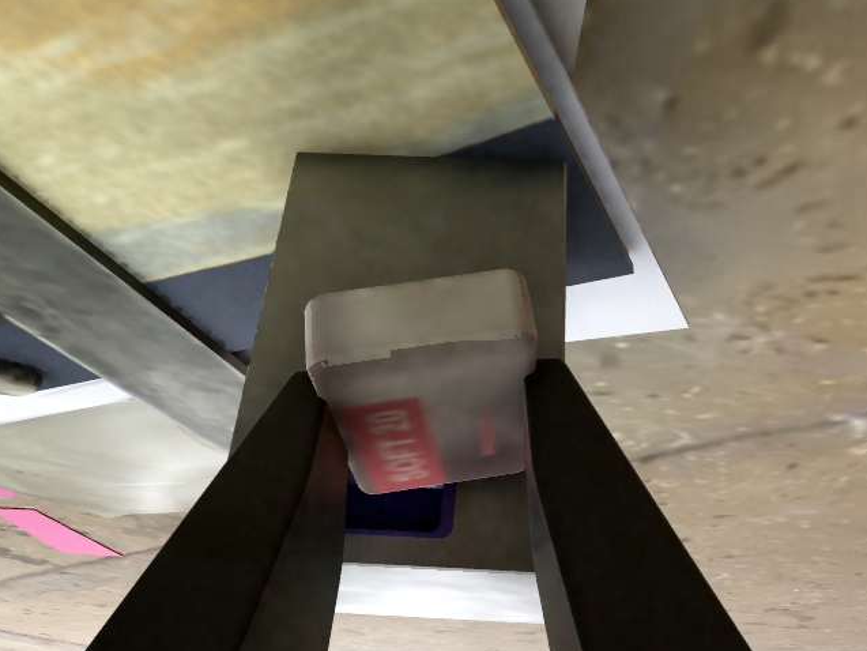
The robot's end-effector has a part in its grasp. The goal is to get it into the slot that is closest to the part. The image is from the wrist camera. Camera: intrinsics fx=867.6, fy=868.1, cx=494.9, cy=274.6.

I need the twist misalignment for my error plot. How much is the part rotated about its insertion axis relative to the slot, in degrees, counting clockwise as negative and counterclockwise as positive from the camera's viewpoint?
12°
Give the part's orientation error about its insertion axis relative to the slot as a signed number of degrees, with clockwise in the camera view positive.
-12°
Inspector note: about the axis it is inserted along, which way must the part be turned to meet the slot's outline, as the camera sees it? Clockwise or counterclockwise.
clockwise
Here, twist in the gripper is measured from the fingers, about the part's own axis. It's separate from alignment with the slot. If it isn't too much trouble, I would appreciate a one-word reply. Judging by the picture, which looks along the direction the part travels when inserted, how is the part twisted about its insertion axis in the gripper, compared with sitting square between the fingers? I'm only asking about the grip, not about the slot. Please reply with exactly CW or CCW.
CCW
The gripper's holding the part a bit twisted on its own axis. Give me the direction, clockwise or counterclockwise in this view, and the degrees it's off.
Counterclockwise, 6°
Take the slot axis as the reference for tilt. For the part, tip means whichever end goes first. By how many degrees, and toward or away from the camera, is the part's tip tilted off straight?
3 degrees, toward the camera.
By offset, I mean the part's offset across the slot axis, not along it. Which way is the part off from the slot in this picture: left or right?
right
